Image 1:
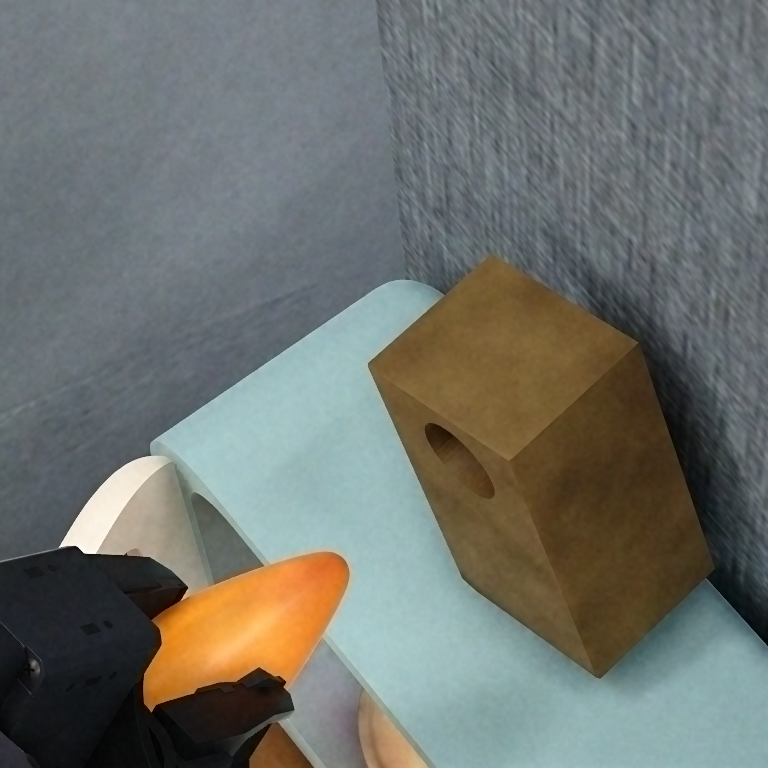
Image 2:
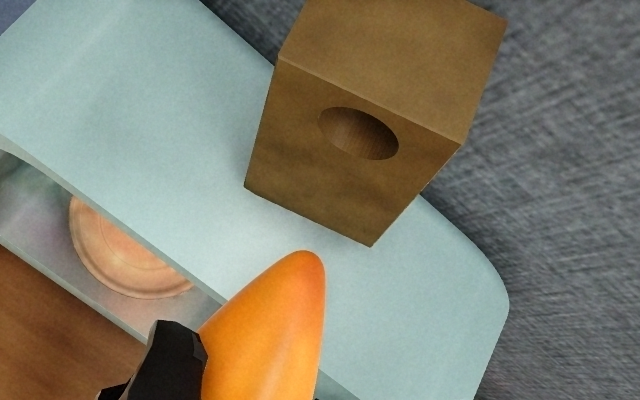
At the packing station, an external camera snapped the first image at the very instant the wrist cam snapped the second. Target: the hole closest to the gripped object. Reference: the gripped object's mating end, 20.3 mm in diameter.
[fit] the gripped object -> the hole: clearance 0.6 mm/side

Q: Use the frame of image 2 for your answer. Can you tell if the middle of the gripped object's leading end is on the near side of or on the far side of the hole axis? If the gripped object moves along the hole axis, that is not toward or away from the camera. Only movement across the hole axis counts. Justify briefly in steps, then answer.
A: Image 2: leading end at [312, 253], hole at [357, 134]
Image 1: leading end at [344, 559], hole at [459, 461]
Let g be the gap along the axis, d the offset away from image 2's camera, and s the offset to the right in image 2
s ≈ 1.6 mm
In image 2 it looks 28.4 mm out along the axis: 0.86 g + 0.5 d = 28.4
In image 1 it looks -0.9 mm across the axis (down is positive): 0.68 d + 0.74 s = -0.9
Solving: g = 34.8 mm, d = -3.1 mm
Final answer: near side

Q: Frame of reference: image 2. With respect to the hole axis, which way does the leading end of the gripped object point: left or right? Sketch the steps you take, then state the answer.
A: Leading end at [312, 253]
30 mm back along its center line: [248, 373]
If it were straight, that would be at [258, 377]
The difference has a component of 10.3 px left
At about 4.81 px/mm, that's 10.3 / 4.81 = 2.1 mm
Its rear end leans asin(2.1 / 30) = 4° that way, so its leading end points right
Final answer: right

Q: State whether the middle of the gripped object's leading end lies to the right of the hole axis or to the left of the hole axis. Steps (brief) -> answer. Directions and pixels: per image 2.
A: Leading end at [312, 253], hole at [357, 134]
Gap along the axis ≈ 34.6 mm
Pushed straight in, it lands at [365, 131]
Its miss has a component of 6.4 px right
Scale that way ≈ 4.04 px/mm
Offset = 6.4 / 4.04 = 1.6 mm
Final answer: right

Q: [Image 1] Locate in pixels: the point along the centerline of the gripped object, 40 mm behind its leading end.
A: [199, 678]

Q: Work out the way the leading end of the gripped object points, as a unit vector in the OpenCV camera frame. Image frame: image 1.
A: [0.76, -0.61, 0.24]

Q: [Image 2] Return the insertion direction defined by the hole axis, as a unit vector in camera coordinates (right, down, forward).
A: [0.37, -0.83, 0.41]

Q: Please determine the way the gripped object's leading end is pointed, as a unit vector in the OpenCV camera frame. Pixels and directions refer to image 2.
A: [0.44, -0.80, 0.41]

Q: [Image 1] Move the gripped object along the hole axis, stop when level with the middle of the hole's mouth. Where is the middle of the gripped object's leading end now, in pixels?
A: [460, 455]

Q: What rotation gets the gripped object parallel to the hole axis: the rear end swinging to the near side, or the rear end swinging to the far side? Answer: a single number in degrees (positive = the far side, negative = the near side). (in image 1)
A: -3

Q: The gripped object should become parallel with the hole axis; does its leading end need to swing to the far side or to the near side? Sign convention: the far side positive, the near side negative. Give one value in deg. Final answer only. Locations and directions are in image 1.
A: 3

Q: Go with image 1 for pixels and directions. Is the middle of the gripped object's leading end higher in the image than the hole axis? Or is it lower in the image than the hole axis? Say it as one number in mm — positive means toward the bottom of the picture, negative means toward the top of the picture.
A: -0.9

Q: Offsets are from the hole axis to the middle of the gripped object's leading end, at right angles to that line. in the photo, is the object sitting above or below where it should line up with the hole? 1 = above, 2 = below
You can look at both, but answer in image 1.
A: 1
